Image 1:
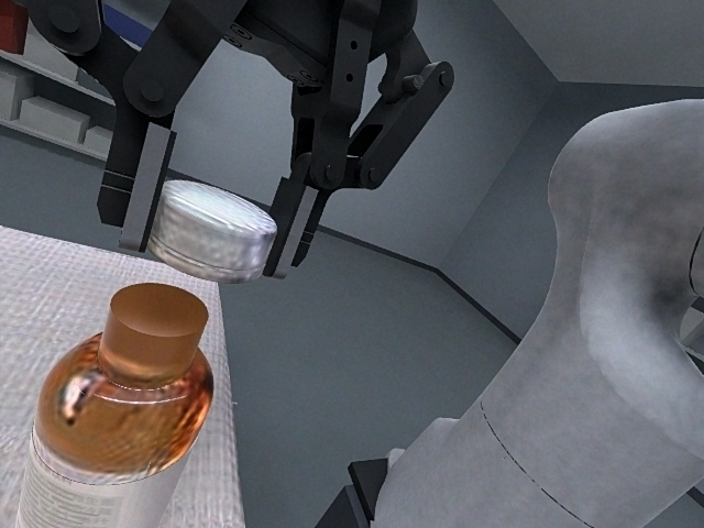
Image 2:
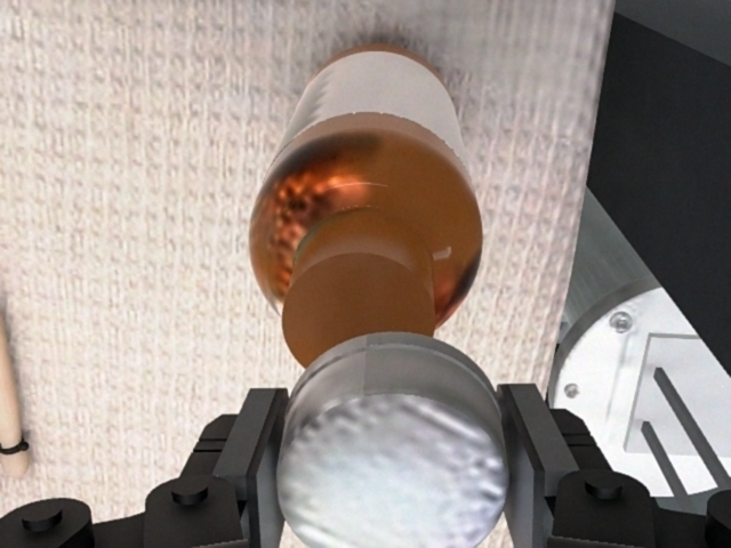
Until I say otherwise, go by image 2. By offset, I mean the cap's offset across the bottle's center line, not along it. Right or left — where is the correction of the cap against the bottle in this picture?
Left

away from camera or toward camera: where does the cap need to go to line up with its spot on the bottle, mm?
toward camera, 5.5 mm

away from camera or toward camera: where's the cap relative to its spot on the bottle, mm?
away from camera, 5.5 mm
